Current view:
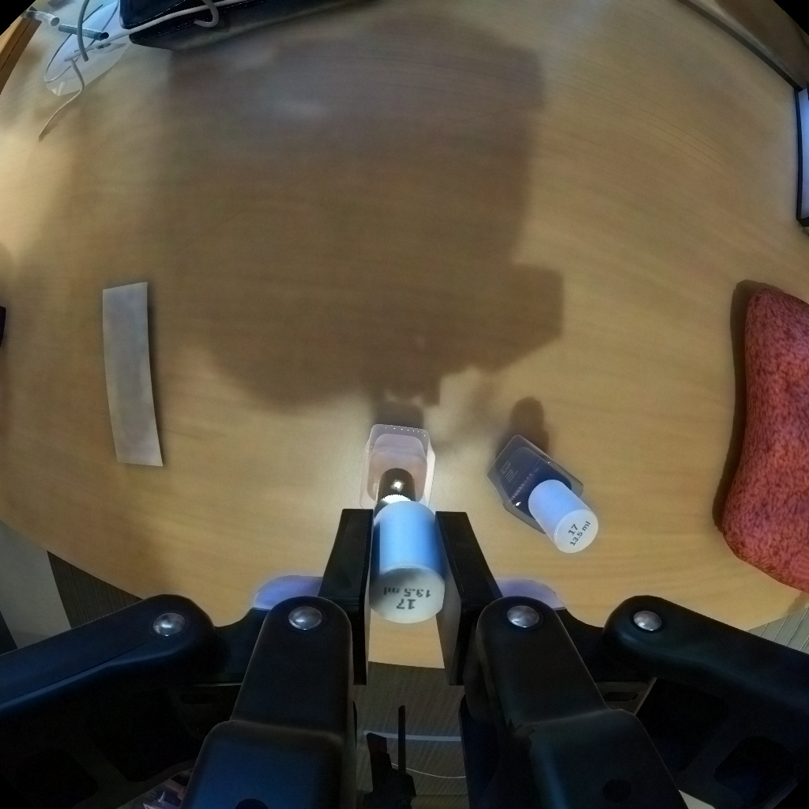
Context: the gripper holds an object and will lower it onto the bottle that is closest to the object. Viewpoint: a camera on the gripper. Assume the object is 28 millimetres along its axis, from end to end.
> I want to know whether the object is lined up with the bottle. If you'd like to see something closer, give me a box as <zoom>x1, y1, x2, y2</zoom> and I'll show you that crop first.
<zoom>320, 450, 510, 640</zoom>
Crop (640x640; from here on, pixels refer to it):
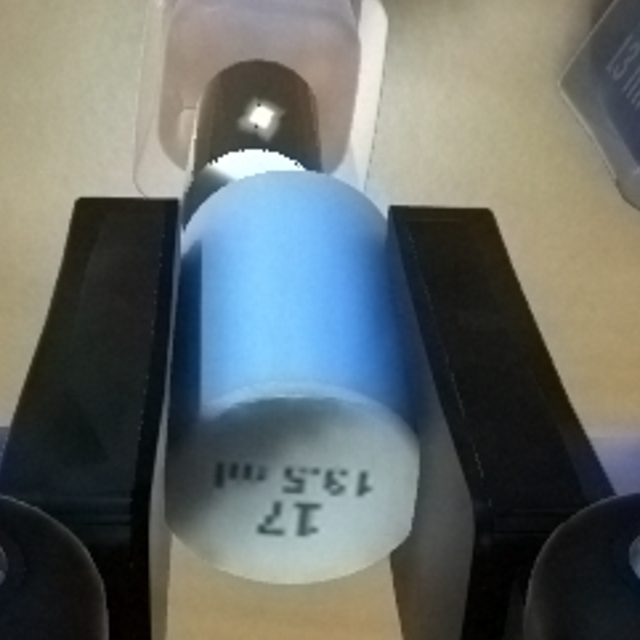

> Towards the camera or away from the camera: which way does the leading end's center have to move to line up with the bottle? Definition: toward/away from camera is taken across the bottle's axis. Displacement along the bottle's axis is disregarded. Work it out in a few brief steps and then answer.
Leading end at (287, 264), bottle at (254, 218)
Gap along the axis ≈ 13.6 mm
Pushed straight on, it lands at (286, 193)
Its miss has a component of 25.3 px towards the camera
Scale that way ≈ 10.17 px/mm
Offset = 25.3 / 10.17 = 2.5 mm
=> Away

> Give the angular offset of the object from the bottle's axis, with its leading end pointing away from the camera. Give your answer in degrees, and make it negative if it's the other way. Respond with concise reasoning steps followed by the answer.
If it were straight, the object would be seen about 28° from end-on
It's seen about 31° from end-on
Its tail end leans 31 - 28 = 3° away from the camera, so its leading end points towards the camera
=> -3

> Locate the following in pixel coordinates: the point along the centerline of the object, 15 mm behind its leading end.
(290, 375)

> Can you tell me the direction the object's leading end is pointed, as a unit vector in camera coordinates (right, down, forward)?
[-0.01, -0.21, 0.98]
